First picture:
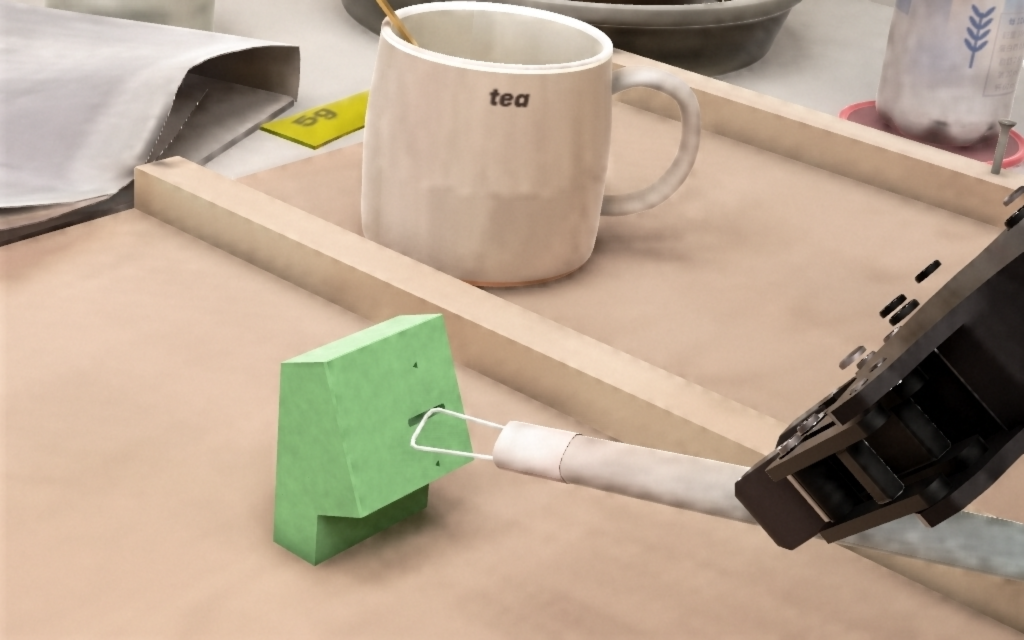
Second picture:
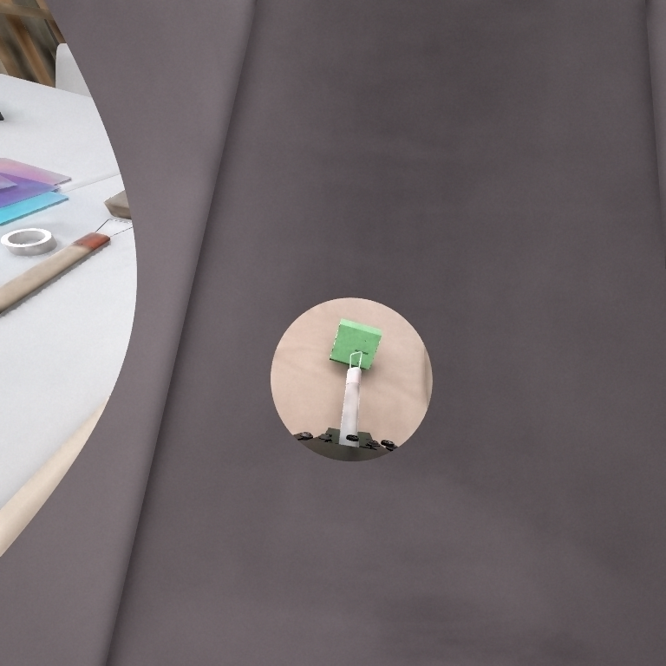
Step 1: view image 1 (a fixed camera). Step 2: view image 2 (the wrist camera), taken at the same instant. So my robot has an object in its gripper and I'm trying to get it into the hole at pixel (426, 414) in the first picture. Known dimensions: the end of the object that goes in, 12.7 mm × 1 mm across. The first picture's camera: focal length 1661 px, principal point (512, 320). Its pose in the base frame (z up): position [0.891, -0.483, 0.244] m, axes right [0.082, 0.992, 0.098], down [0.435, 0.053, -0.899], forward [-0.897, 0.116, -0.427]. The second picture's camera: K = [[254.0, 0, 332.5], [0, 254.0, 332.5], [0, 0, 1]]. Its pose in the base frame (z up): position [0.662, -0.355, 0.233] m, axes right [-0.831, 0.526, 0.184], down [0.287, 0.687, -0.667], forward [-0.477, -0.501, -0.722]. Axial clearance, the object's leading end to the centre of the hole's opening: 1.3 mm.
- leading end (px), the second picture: (356, 352)
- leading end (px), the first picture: (418, 426)
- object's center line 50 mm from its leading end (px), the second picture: (353, 388)
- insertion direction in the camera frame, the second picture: [0.12, -0.38, 0.92]
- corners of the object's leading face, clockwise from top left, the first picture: (428, 407), (429, 409), (408, 445), (406, 443)
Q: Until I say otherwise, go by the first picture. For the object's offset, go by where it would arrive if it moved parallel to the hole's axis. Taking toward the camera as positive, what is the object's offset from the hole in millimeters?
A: 4.2 mm
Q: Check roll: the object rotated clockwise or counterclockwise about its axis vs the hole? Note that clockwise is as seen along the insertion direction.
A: counterclockwise
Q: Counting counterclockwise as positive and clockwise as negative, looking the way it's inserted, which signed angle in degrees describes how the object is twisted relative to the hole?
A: 36°
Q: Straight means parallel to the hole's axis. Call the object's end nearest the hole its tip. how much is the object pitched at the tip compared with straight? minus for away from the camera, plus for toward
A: +5°
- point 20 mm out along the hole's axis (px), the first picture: (484, 415)
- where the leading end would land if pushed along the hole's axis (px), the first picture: (414, 426)
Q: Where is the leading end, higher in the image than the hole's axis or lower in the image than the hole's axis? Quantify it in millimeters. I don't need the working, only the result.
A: lower, 2.9 mm
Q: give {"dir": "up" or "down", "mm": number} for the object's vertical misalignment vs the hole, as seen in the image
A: {"dir": "down", "mm": 2.9}
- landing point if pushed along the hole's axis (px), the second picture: (356, 352)
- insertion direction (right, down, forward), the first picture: [-0.74, 0.03, 0.67]
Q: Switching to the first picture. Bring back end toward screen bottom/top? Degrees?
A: Toward screen top, 8°
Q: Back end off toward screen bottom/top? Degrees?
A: Toward screen bottom, 8°
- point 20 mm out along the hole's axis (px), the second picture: (361, 361)
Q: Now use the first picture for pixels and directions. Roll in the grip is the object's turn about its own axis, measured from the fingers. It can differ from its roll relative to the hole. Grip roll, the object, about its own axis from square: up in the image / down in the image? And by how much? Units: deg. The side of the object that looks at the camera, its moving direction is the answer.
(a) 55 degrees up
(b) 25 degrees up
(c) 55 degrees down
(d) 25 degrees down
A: d
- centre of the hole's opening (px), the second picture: (361, 352)
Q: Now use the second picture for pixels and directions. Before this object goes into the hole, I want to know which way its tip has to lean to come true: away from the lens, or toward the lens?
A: Away from the lens
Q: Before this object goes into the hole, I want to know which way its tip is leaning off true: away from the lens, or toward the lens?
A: Toward the lens
